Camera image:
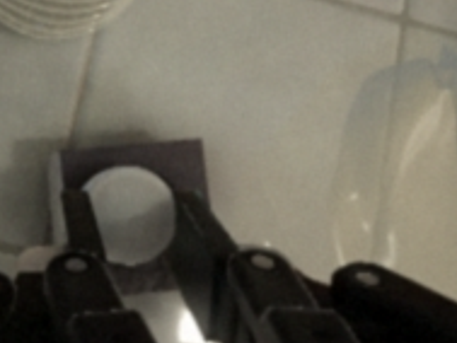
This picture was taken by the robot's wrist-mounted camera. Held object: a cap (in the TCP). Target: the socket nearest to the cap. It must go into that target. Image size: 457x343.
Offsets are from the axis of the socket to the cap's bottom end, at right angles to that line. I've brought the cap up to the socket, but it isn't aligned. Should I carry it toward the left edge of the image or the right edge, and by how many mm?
The right edge, 5.0 mm

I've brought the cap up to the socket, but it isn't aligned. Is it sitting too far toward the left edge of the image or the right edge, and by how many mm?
The left edge, 5.0 mm

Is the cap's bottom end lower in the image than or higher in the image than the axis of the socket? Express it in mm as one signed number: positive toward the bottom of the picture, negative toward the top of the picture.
0.0

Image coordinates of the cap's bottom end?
x=121, y=214

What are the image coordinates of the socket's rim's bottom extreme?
x=137, y=263

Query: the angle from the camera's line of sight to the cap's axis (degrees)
11°

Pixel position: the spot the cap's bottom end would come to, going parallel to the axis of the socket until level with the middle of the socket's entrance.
x=119, y=214
